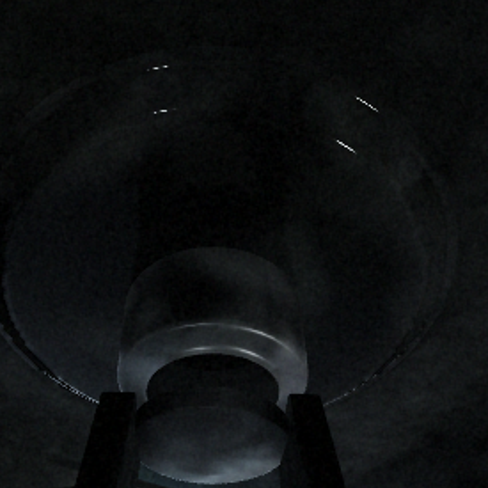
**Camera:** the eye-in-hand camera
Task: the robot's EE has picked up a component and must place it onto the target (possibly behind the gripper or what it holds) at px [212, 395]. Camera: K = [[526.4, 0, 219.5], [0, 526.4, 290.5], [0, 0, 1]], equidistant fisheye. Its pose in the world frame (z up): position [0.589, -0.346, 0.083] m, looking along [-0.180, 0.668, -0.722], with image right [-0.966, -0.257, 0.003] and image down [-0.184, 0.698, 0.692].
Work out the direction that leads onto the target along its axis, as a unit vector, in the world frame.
[0.00, 0.00, -1.00]

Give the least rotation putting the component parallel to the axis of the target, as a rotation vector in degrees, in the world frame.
[1, 0, 0]

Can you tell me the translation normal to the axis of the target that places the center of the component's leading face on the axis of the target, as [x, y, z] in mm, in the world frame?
[-0.4, 0.2, 0.0]

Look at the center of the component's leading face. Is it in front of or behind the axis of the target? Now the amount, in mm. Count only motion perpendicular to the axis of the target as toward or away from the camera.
0.3 mm in front

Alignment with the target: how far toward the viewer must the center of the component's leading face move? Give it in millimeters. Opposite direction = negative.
-0.3

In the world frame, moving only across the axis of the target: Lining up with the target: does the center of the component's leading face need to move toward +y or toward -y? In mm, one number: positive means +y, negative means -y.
0.2

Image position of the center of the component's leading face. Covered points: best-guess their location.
[210, 428]

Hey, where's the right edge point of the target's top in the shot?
[282, 396]

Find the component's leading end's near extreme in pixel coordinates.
[210, 383]

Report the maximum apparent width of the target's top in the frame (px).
141

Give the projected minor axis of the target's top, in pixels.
81

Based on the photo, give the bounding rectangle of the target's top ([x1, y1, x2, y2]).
[142, 351, 283, 431]

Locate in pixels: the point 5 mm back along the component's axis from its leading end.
[210, 448]

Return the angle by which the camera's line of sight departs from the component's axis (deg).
59

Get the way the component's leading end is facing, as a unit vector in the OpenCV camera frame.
[0.01, -0.70, 0.72]

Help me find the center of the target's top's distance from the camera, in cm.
12.2 cm

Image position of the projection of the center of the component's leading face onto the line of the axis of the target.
[211, 429]

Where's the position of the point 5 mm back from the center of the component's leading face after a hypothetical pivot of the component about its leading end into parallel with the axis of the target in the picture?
[210, 448]

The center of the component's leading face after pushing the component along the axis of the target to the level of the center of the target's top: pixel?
[210, 395]
